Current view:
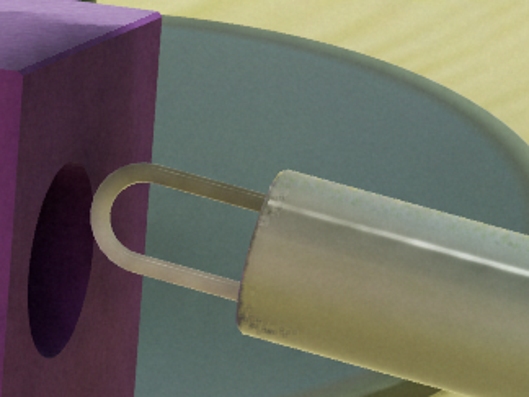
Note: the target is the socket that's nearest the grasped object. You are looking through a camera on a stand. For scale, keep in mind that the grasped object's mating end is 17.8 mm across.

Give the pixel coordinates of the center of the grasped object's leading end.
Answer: x=92, y=203
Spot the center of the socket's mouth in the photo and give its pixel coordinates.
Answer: x=61, y=259
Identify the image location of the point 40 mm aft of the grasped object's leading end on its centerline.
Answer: x=457, y=303
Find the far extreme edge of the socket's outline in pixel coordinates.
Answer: x=91, y=263
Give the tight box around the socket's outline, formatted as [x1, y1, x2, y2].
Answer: [27, 161, 94, 358]
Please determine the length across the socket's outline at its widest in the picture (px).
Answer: 199 px
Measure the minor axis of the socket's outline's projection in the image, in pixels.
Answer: 62 px
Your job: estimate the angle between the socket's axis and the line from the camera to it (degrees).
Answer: 72°
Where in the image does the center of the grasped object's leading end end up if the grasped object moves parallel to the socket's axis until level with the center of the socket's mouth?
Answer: x=77, y=201
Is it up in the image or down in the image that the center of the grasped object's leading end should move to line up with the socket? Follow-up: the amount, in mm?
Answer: down, 6 mm
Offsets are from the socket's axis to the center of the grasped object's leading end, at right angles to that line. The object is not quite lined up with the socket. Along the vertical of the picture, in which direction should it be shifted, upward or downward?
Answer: Downward
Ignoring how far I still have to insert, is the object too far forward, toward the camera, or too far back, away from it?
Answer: It's too far back.
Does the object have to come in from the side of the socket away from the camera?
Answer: Yes
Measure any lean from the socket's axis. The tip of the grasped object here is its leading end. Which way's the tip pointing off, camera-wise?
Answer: Toward the camera.
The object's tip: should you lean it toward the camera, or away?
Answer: away
